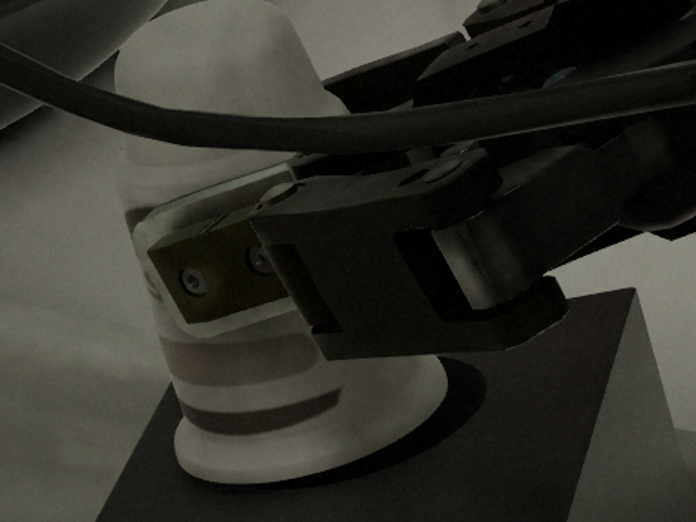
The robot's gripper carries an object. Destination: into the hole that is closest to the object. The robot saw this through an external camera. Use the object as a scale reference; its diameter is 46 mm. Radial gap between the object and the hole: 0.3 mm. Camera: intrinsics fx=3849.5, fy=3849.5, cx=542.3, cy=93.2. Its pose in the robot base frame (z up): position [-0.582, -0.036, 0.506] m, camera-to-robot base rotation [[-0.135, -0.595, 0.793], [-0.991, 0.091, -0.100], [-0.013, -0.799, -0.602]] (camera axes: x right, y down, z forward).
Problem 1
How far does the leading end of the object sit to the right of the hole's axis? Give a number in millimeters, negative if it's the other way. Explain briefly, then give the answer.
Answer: Leading end at (312, 416), hole at (349, 421)
Gap along the axis ≈ 2.6 mm
Pushed straight in, it lands at (316, 431)
Its miss has a component of 35.0 px to the left
Scale that way ≈ 6.11 px/mm
Offset = 35.0 / 6.11 = 5.7 mm
Final answer: -5.7

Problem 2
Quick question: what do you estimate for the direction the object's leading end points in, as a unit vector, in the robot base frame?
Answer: [-0.32, -0.19, -0.93]

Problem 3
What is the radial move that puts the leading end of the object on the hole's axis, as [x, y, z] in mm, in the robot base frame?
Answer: [0.5, -5.6, 1.0]

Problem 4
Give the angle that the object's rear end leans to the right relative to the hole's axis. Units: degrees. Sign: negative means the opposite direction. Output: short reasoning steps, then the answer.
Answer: Leading end at (312, 416)
50 mm back along its center line: (229, 139)
If it were straight, that would be at (227, 139)
The difference has a component of 2.4 px to the right
At about 6.28 px/mm, that's 2.4 / 6.28 = 0.4 mm
Its rear end leans asin(0.4 / 50) = 0° that way
Final answer: 0

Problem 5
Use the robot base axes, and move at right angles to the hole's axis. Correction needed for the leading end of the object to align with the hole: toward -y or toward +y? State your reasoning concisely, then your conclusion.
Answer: Move to the right ≈ 5.7 mm, along [0.11, -0.98, 0.17]
Move further from the camera ≈ -0.1 mm, along [0.94, 0.04, -0.34]
y: 5.7 × -0.98 + -0.1 × 0.04 = -5.6 mm
Final answer: -y

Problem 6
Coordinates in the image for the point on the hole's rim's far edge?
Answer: (334, 370)

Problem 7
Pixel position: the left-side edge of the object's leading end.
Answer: (177, 457)

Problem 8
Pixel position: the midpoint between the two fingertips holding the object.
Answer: (244, 217)

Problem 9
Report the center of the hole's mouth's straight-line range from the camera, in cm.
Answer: 63.5 cm

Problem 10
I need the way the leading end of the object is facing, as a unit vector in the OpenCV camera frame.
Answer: [0.24, 0.91, 0.32]

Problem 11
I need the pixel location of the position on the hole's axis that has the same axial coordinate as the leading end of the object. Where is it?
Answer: (345, 406)
